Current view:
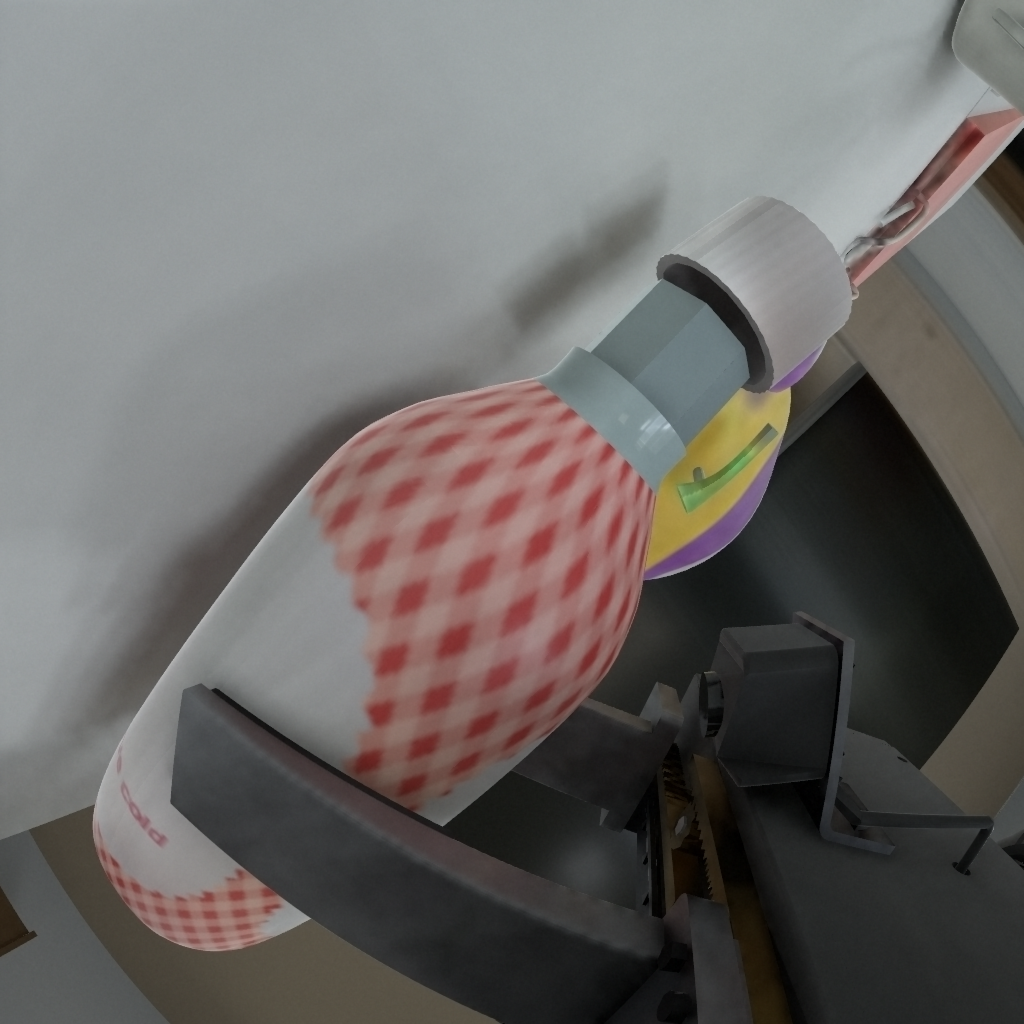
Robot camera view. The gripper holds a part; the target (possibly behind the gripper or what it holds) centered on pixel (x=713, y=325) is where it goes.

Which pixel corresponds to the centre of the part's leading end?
[697, 330]

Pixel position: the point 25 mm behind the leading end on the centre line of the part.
[604, 427]

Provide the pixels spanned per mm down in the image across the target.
5.6

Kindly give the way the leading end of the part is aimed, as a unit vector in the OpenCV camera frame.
[0.69, -0.71, -0.14]

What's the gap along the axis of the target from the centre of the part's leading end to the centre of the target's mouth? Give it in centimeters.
0.2 cm

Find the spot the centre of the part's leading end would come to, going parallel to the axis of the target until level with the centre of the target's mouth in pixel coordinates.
[707, 322]

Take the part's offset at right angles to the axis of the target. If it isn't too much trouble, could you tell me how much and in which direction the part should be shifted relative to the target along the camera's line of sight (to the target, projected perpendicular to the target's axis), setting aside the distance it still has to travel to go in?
1 mm toward the camera

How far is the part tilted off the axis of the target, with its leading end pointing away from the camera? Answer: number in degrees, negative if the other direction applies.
-1

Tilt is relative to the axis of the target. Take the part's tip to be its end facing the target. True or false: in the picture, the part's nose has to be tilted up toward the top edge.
False
